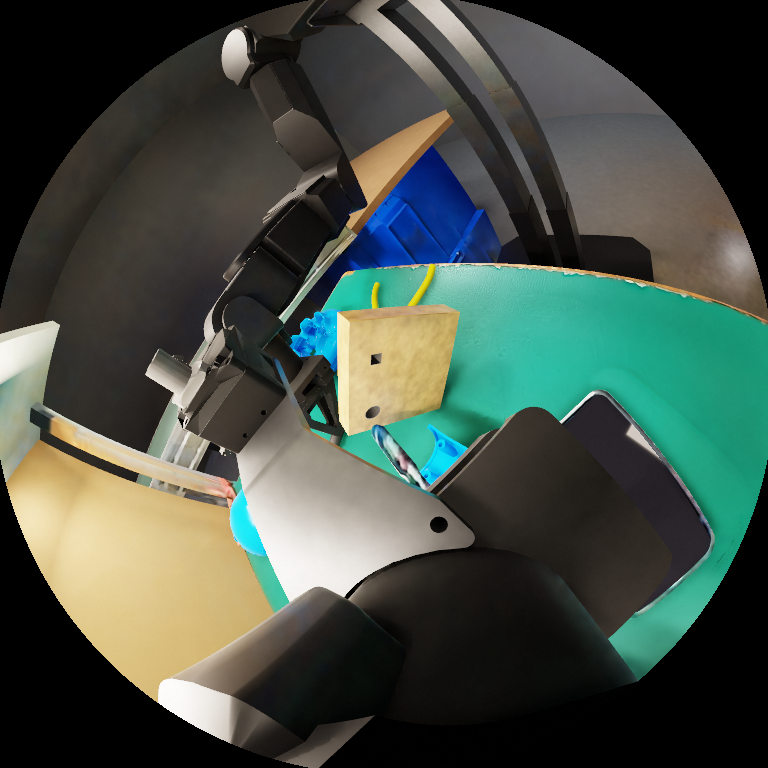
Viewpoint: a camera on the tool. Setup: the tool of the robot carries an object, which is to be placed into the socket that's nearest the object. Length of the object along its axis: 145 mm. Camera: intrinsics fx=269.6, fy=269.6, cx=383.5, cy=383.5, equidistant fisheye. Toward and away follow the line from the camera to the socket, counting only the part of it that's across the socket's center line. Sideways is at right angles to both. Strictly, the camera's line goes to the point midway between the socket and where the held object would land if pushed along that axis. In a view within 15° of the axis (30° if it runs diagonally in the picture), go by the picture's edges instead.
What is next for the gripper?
Shift the object 5.9 mm right and 3.7 mm to the near side. Then push it straight in.
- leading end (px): [374, 426]
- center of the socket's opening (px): [372, 412]
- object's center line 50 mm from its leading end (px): [408, 469]
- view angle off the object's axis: 49°
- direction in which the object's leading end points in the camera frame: [-0.48, -0.48, 0.73]
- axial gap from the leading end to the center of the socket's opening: 10.7 mm
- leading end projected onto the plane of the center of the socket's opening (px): [368, 419]
